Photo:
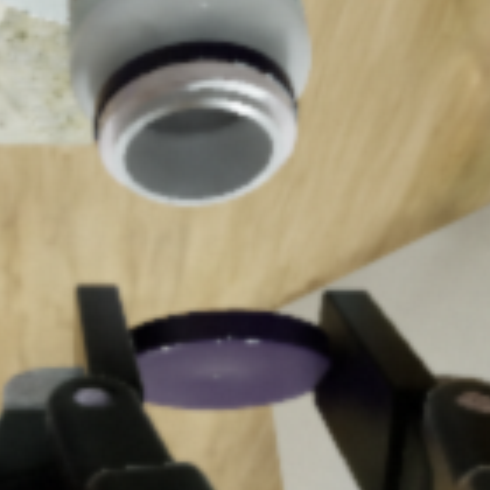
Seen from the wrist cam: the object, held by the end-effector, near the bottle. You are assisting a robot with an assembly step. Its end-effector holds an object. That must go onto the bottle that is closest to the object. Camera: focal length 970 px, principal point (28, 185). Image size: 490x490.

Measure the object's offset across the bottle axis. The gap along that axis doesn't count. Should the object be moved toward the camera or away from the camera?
toward the camera
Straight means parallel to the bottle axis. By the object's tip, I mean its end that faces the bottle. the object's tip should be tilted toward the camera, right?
no
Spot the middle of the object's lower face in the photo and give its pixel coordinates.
(217, 350)
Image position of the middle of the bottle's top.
(197, 157)
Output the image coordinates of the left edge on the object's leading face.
(108, 356)
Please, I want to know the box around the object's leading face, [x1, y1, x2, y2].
[108, 308, 331, 385]
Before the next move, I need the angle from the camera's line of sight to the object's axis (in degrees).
70
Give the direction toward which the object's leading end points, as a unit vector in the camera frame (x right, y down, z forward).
[0.02, -0.87, 0.50]
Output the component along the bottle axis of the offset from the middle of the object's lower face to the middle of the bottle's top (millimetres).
37
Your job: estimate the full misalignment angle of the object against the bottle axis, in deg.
8
